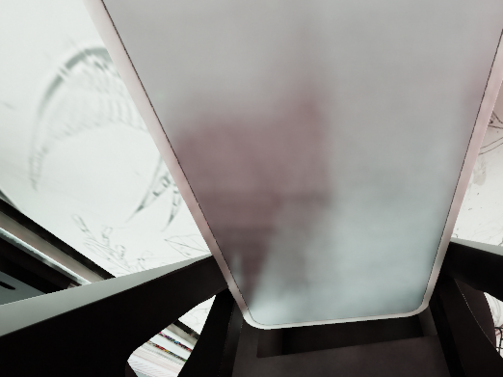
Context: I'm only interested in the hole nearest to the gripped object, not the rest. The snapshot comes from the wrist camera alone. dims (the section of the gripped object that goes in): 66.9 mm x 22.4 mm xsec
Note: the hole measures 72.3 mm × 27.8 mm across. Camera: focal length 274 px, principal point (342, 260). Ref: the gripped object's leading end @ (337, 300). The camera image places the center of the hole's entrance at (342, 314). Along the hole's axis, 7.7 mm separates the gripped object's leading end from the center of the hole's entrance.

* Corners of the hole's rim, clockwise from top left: (262, 297), (419, 274), (437, 334), (256, 358)
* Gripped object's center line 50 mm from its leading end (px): (329, 192)
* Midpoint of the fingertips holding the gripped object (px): (333, 257)
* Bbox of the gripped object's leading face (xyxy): [258, 274, 417, 330]
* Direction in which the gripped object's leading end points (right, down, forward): [0.03, 0.70, 0.71]
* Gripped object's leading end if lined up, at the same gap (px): (339, 306)
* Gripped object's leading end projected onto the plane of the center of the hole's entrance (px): (340, 308)

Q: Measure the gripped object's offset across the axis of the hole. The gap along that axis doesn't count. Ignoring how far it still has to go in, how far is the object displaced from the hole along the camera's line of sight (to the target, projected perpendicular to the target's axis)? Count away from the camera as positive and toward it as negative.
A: +2.9 mm

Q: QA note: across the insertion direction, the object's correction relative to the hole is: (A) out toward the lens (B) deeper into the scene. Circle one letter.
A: A

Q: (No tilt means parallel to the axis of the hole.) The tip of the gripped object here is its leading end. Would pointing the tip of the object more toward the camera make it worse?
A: Yes

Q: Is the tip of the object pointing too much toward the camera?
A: Yes

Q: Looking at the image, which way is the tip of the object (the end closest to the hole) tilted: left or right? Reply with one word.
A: left

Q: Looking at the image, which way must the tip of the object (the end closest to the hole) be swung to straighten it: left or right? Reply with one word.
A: right
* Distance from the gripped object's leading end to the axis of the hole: 2.9 mm
